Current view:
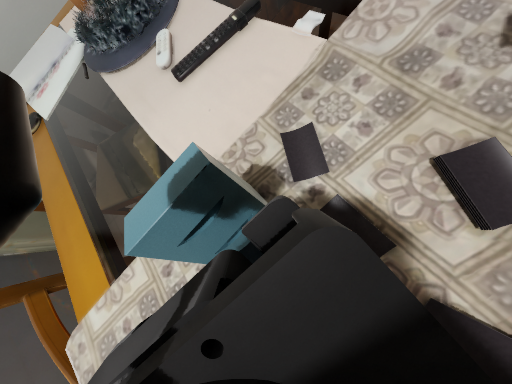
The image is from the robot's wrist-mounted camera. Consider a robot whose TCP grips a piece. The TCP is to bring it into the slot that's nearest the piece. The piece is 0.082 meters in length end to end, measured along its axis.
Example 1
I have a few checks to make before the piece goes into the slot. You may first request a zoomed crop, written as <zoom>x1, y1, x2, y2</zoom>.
<zoom>180, 180, 280, 280</zoom>
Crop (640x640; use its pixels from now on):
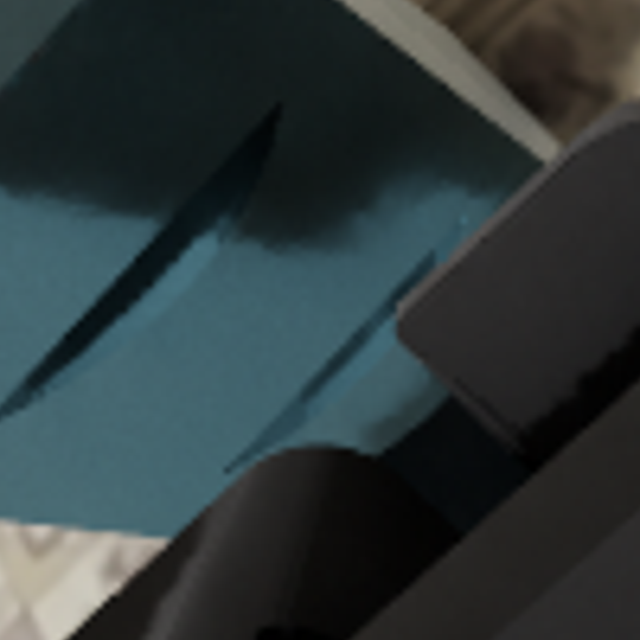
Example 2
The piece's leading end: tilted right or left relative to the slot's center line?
right
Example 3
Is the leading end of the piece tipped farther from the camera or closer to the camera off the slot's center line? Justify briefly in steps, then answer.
If it were straight, the piece would be seen about 60° from end-on
It's seen about 52° from end-on
Its rear end leans 60 - 52 = 8° closer to the camera, so its leading end points farther from the camera
Answer: farther
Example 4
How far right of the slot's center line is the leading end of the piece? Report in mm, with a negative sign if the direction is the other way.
8.0
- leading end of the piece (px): (447, 378)
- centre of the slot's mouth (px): (362, 352)
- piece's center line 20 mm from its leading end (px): (512, 484)
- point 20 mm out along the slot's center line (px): (428, 453)
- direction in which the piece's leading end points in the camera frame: [-0.45, -0.46, 0.76]
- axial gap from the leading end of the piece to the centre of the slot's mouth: 13.2 mm
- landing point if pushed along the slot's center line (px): (403, 316)
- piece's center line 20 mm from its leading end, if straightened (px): (524, 488)
